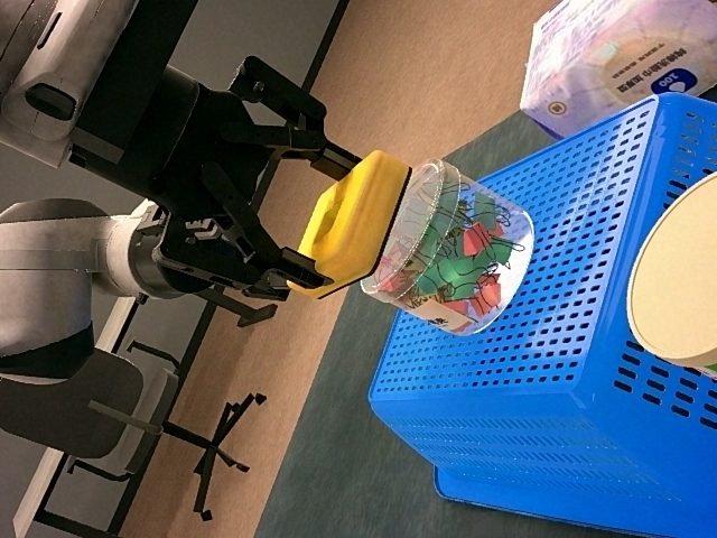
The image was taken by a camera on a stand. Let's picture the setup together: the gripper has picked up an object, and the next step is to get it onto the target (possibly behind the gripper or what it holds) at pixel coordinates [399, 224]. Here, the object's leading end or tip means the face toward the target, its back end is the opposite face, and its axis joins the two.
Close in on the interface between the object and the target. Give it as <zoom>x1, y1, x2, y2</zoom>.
<zoom>170, 100, 500, 430</zoom>
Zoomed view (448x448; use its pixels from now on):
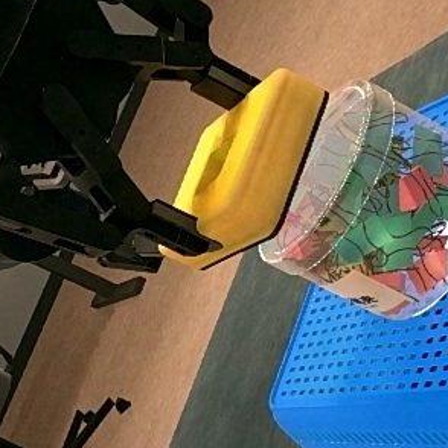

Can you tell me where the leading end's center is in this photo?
(261, 187)

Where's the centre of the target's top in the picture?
(312, 169)

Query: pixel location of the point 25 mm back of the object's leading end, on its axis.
(213, 164)

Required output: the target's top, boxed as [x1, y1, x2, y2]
[258, 77, 372, 264]

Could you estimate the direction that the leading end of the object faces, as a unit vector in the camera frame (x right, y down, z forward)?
[0.88, 0.41, 0.25]

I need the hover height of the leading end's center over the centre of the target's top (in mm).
19 mm

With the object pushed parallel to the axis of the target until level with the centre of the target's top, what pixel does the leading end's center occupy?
(296, 205)

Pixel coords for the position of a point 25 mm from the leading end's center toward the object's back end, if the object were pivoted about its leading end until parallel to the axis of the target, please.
(215, 163)

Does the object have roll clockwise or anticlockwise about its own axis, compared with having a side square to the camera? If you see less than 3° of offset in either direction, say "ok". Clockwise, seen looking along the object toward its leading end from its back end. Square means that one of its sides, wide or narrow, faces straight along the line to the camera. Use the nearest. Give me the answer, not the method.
Anticlockwise

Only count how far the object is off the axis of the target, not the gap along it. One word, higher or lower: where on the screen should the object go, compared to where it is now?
higher

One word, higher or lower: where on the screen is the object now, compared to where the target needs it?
lower

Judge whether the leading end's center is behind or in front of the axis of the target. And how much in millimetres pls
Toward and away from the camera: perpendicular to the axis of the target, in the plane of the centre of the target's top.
Hard to tell from this view: somewhere between 9 mm in front and 1 mm behind. I'd look again from closer, or from another side.

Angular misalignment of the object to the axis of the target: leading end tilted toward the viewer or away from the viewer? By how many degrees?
Toward, 2.7°

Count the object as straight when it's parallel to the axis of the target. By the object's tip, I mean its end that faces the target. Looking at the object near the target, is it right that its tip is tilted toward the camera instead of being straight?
Yes

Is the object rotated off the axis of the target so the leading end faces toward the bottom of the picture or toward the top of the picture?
Up

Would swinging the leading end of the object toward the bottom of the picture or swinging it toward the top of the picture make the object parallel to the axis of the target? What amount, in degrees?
Down, 1.7°

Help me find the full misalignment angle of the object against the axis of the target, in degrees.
3.2°
